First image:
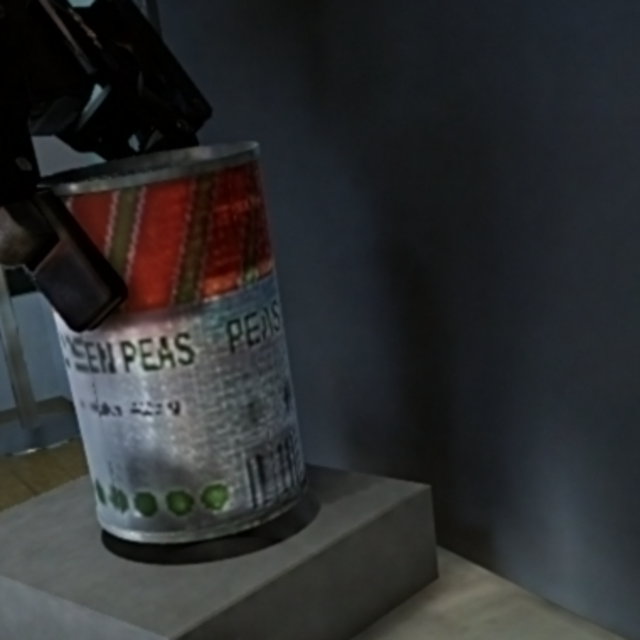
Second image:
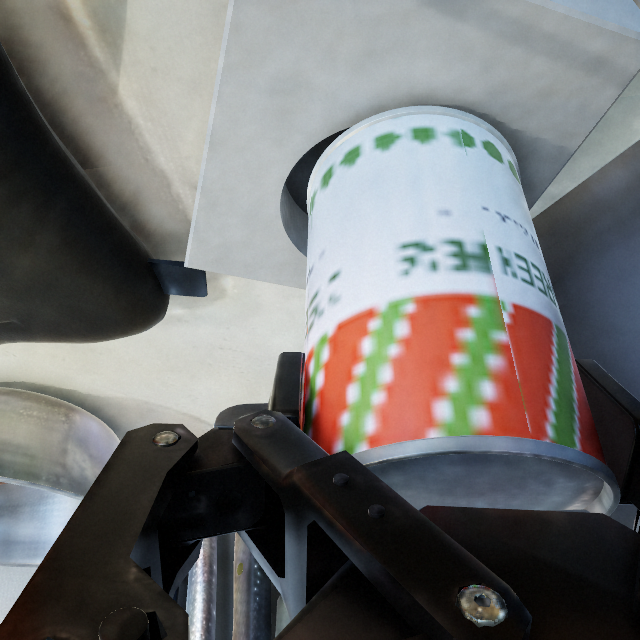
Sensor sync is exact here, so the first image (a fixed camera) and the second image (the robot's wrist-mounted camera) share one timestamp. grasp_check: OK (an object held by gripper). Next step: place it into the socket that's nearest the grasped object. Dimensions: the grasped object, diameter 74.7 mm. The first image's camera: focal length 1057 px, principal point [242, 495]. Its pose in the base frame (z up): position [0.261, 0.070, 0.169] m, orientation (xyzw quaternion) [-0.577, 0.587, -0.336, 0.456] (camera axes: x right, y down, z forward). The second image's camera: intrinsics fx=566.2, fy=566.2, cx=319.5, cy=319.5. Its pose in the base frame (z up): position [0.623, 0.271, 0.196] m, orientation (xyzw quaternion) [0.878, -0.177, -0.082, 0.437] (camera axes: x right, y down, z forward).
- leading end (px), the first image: [203, 496]
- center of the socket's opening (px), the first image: [210, 516]
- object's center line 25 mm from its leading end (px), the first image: [190, 429]
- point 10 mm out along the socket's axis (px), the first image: [206, 489]
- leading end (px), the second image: [410, 199]
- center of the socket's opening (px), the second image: [381, 210]
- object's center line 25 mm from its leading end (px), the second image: [417, 249]
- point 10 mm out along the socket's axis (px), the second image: [383, 228]
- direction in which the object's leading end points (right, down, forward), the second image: [0.01, -0.80, 0.60]
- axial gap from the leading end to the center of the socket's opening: 3.1 mm
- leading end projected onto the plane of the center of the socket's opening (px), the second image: [409, 193]
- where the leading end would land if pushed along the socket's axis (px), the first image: [204, 504]
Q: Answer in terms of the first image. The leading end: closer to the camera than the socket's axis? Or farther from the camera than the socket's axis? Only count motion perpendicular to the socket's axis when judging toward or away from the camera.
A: farther
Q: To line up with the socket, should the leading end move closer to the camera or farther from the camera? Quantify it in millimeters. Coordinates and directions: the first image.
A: 12.4 mm closer
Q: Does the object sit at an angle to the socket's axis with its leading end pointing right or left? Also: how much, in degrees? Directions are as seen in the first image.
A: 1° right
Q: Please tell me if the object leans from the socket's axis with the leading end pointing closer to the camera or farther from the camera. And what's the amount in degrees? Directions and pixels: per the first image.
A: 1° farther
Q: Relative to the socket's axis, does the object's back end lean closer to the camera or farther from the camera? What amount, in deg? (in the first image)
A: 1° closer
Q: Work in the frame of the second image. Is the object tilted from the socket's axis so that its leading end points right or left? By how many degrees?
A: 1° right
